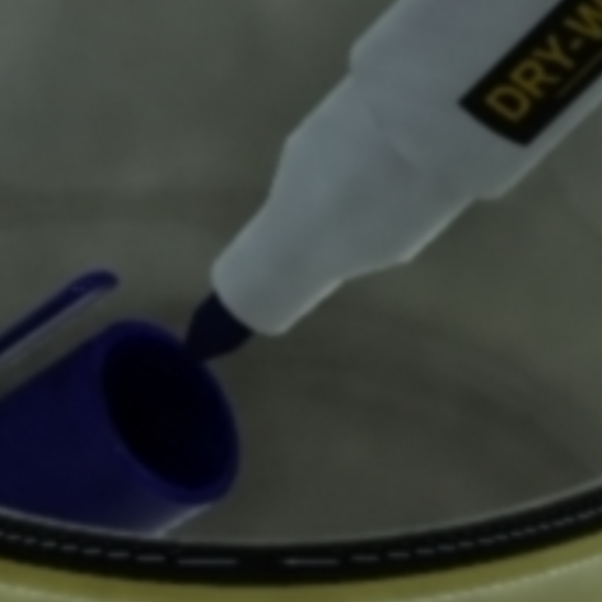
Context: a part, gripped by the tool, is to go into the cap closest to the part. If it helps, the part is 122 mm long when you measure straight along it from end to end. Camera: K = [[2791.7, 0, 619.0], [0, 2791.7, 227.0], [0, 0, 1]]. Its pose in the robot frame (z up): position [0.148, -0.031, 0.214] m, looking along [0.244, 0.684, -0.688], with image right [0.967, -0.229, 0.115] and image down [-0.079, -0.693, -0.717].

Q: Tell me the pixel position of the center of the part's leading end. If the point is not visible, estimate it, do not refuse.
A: [189, 356]
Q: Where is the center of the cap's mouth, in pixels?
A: [167, 410]
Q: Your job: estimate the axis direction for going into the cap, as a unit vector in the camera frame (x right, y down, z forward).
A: [-0.76, 0.46, 0.45]
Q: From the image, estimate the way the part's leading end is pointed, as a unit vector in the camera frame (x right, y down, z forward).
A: [-0.67, 0.61, 0.42]
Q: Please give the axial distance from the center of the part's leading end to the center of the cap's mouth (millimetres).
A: 4.6 mm
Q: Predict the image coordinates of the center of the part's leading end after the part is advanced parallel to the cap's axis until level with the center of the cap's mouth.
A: [147, 382]
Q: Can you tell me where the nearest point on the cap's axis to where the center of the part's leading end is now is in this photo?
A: [209, 384]
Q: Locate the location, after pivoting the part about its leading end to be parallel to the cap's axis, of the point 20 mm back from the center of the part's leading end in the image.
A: [382, 233]
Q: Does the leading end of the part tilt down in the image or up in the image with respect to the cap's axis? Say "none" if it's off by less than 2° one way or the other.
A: down
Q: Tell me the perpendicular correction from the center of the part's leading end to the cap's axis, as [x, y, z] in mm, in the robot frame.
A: [1.4, -1.6, -1.6]
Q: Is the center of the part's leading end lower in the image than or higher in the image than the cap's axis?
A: higher
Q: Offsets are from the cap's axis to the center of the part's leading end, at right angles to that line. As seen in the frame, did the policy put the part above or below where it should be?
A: Above
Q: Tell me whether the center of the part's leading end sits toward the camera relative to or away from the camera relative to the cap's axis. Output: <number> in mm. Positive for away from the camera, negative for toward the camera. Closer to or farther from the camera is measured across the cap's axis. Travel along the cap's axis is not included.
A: -0.3
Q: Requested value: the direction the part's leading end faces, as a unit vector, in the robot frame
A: [-0.59, 0.01, -0.81]
